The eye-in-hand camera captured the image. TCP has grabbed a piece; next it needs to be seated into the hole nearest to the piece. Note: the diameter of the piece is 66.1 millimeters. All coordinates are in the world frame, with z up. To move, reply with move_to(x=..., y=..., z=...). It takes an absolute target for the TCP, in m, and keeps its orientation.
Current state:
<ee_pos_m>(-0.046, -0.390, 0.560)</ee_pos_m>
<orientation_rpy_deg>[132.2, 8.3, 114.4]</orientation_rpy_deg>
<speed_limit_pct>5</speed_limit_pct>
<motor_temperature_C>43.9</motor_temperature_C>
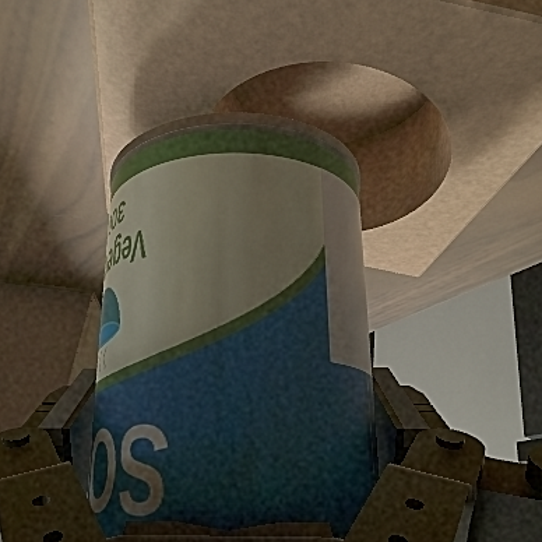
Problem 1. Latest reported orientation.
[132.2, 8.3, 114.4]

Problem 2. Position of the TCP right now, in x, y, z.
(-0.046, -0.390, 0.560)

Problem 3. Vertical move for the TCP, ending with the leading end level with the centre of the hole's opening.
move_to(x=-0.046, y=-0.390, z=0.549)

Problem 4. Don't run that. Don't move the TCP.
move_to(x=-0.046, y=-0.390, z=0.560)
